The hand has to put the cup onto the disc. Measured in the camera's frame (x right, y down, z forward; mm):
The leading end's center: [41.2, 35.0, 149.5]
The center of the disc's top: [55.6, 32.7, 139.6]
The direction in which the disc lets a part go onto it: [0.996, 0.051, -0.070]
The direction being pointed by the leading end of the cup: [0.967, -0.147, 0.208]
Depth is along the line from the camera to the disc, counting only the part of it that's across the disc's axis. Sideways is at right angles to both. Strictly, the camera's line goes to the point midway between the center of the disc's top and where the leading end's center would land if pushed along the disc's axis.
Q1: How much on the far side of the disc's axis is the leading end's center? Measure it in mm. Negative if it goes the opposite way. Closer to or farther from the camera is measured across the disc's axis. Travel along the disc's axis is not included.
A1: +9.3
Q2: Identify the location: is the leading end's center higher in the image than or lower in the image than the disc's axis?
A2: Lower
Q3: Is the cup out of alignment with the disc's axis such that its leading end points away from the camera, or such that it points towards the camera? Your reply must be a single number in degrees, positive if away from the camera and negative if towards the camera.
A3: +14
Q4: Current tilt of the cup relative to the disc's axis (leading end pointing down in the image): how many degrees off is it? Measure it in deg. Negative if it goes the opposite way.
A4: -14
